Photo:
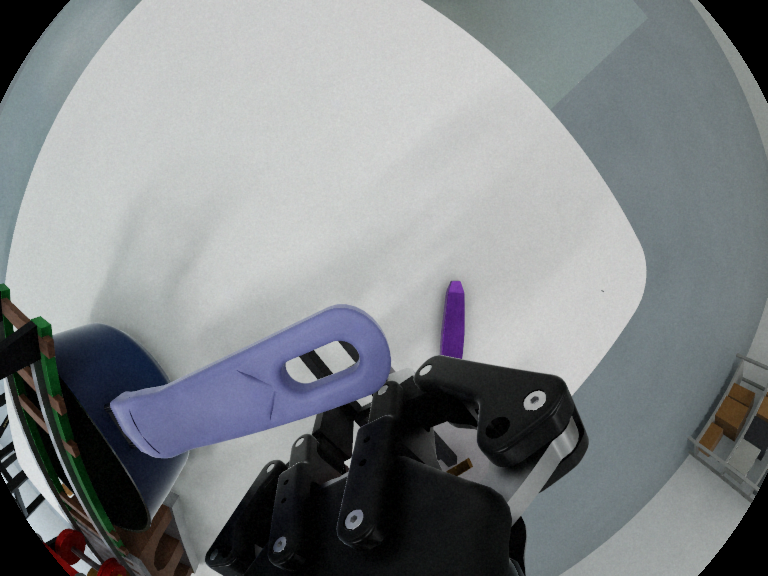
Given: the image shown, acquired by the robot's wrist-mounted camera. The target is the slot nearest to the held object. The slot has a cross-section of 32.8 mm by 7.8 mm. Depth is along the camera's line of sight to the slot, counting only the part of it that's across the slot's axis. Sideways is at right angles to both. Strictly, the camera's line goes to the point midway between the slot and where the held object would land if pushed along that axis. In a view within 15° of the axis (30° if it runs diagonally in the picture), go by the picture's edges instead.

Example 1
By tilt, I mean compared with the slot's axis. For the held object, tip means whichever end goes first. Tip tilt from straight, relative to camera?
5.3° toward the camera.

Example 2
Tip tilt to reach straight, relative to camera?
5.3° away from the camera.

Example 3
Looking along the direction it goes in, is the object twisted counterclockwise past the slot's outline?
No.

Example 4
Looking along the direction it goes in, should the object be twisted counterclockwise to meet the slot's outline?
Yes.

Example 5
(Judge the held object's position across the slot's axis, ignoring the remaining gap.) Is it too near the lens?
No

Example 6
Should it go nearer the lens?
Yes

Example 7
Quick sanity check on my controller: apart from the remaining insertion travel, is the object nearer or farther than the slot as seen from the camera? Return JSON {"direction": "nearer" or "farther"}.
{"direction": "farther"}
